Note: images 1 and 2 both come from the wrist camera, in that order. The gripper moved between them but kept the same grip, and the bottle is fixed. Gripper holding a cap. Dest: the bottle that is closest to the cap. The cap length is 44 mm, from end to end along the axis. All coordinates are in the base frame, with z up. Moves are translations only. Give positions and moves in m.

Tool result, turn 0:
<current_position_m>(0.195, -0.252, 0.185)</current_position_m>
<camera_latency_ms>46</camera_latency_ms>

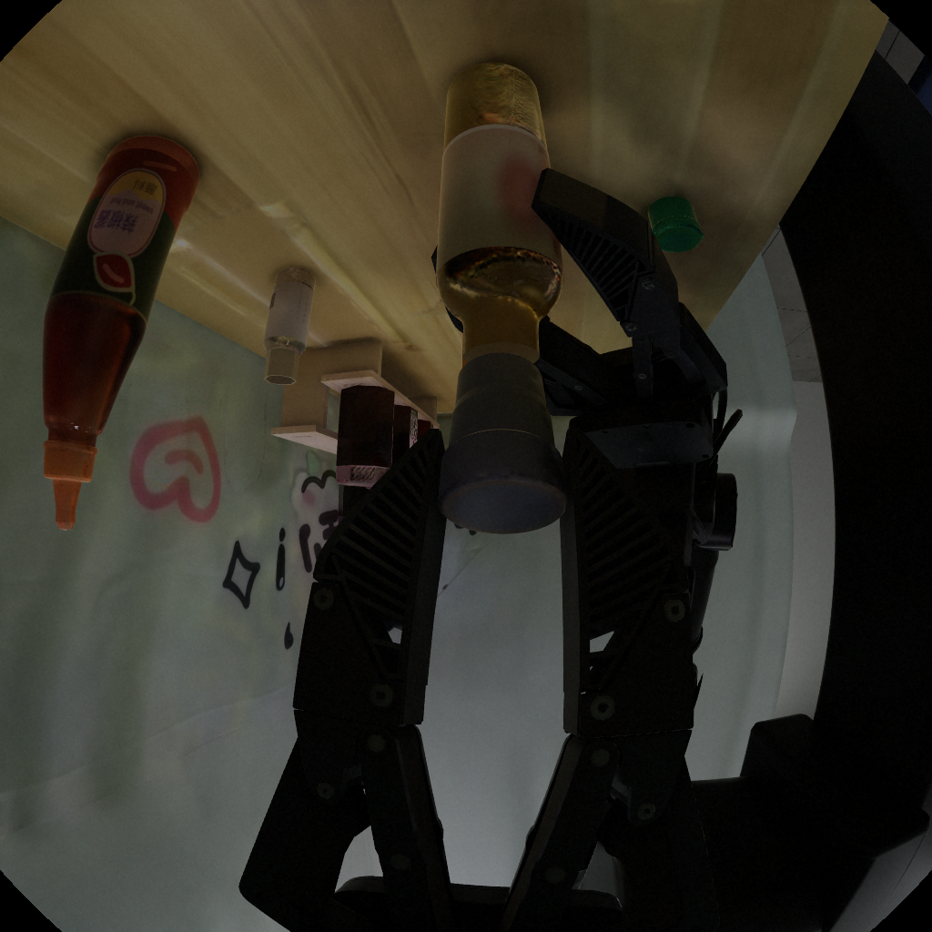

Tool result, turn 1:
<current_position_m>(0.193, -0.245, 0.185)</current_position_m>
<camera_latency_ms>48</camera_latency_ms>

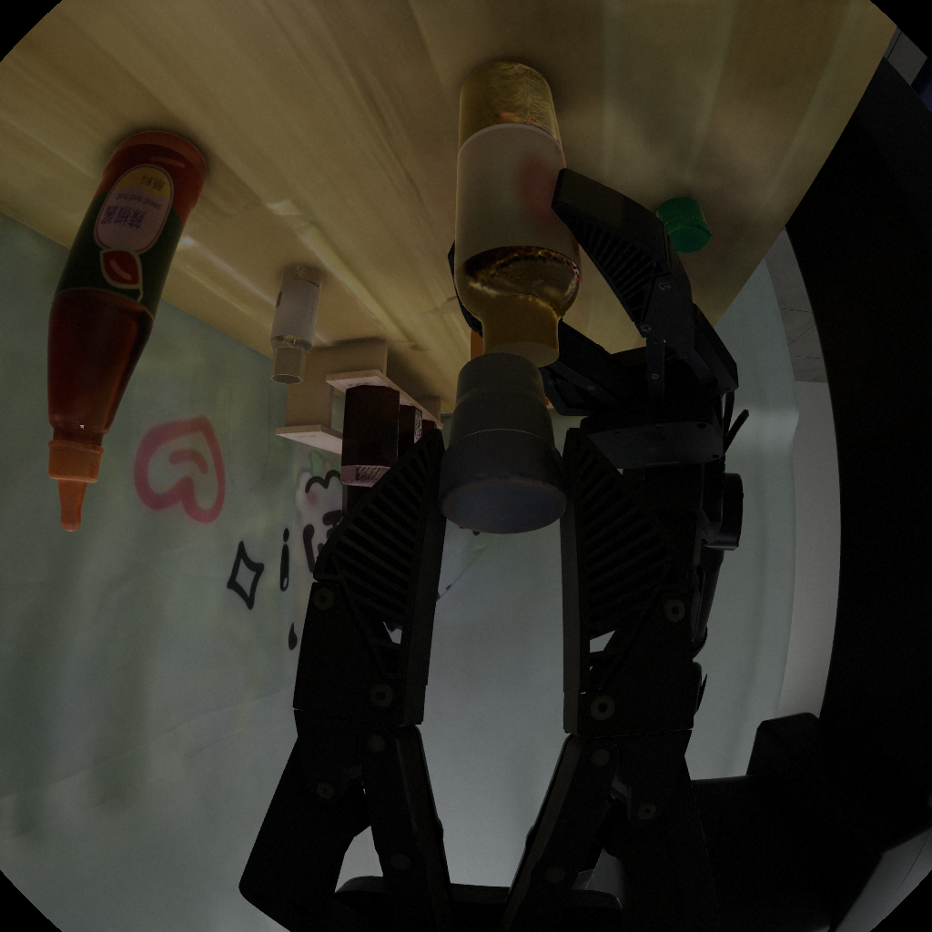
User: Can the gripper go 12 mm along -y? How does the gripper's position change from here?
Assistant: (0.000, -0.012, 0.000)
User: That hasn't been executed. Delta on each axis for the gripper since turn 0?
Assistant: (-0.002, 0.007, 0.000)
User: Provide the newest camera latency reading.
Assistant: 48 ms
